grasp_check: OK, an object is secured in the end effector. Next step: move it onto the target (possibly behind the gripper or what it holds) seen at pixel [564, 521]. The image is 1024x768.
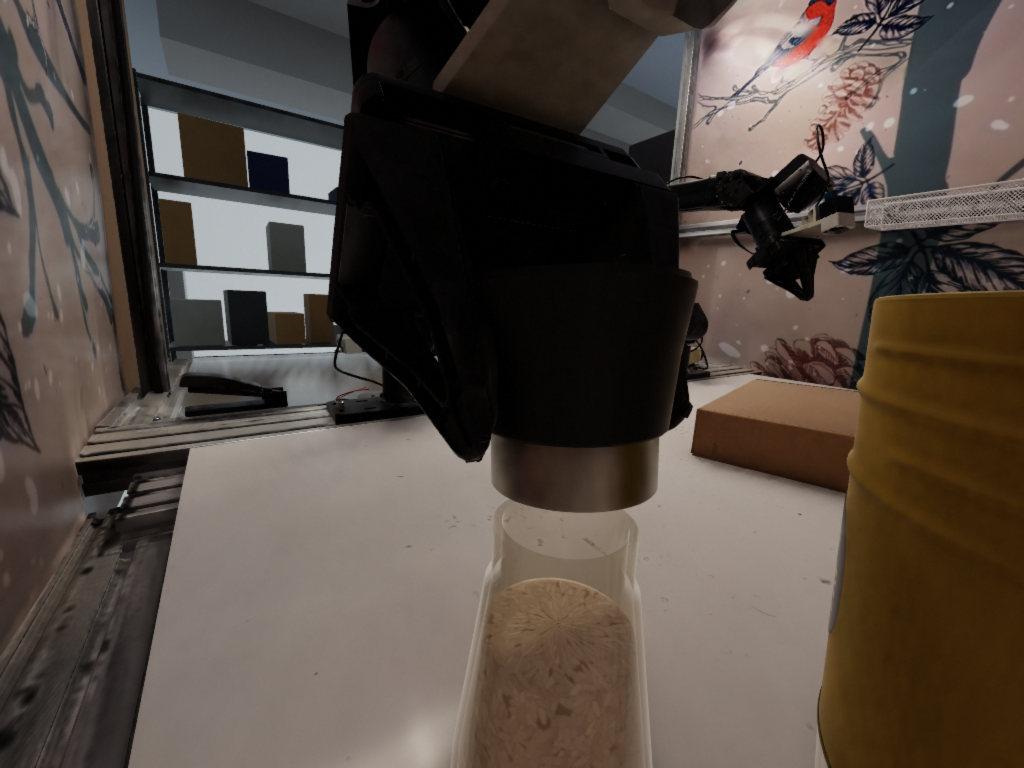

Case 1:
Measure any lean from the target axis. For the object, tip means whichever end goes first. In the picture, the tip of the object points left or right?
right

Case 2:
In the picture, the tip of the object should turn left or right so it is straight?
left

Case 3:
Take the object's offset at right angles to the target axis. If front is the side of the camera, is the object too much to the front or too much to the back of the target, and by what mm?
Too much to the back, 7 mm.

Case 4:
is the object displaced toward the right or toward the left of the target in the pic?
toward the right

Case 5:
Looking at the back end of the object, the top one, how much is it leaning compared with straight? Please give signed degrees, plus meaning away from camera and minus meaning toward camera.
+4°
